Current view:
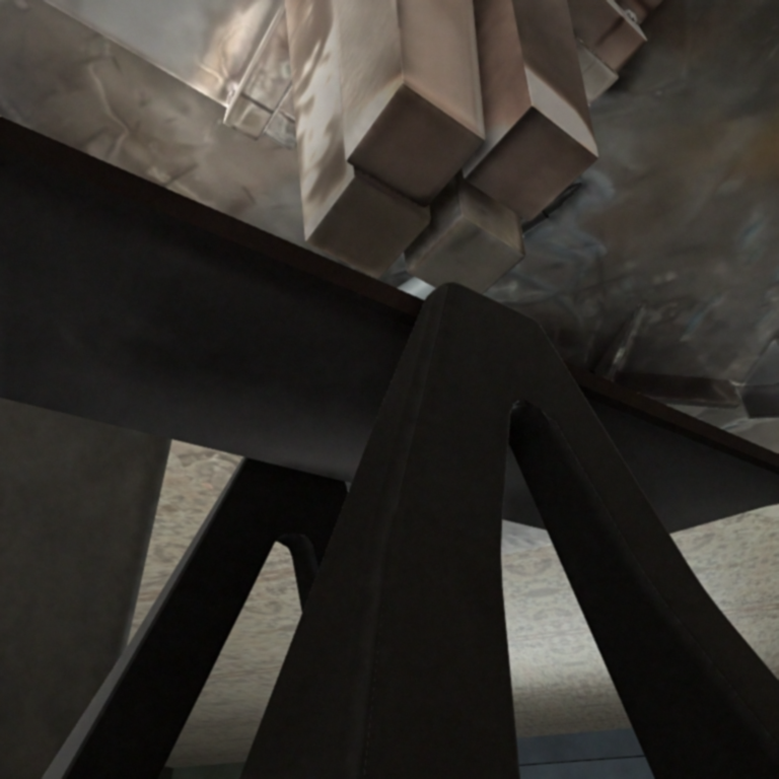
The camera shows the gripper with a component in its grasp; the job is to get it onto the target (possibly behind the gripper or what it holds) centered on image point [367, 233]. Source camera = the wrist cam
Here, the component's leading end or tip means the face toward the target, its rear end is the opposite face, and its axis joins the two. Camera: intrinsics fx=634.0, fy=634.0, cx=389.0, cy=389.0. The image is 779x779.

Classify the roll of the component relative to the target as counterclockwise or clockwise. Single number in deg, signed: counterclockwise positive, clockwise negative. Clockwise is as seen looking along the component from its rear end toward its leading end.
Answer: 1
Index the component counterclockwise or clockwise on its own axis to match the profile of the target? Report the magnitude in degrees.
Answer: 1 degree clockwise
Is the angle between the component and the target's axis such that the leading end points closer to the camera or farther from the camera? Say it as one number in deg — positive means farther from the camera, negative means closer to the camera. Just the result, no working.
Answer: -8
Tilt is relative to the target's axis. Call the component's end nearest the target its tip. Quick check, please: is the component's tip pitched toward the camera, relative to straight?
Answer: Yes
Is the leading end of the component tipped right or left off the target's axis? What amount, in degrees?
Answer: 1 degree right
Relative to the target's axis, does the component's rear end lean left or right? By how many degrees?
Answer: 1 degree left
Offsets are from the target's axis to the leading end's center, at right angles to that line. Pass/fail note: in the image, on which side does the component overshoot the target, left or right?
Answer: Right
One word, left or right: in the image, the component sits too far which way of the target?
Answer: right
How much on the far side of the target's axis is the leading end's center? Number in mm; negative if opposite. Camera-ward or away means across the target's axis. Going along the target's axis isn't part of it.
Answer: -2
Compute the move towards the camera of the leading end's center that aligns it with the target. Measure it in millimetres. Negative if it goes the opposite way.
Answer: -2
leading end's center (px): [381, 398]
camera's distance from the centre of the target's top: 11.6 cm
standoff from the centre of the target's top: 38 mm
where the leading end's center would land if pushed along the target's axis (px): [377, 225]
